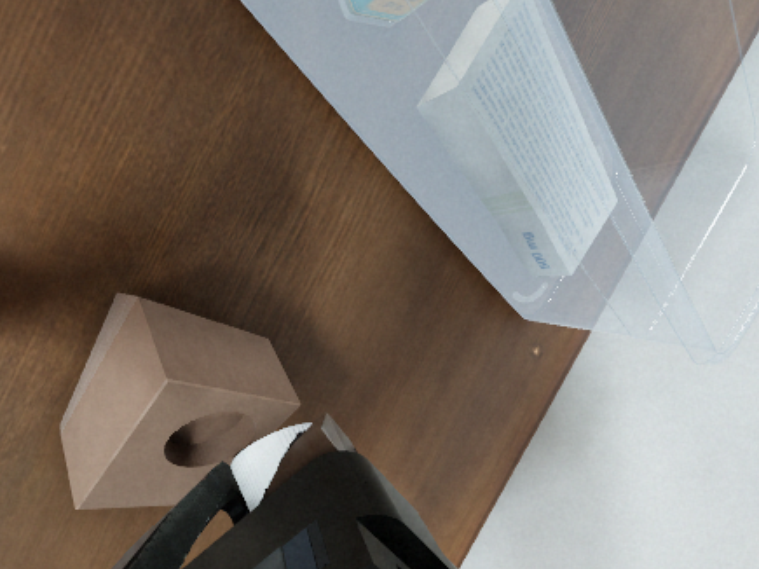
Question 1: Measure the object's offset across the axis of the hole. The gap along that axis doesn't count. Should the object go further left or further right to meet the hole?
left
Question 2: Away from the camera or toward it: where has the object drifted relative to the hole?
Toward it
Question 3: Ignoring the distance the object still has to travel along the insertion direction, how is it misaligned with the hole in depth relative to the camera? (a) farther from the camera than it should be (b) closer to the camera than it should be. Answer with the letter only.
b
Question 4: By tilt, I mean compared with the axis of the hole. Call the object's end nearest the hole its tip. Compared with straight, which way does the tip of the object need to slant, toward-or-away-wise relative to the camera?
Away from the camera
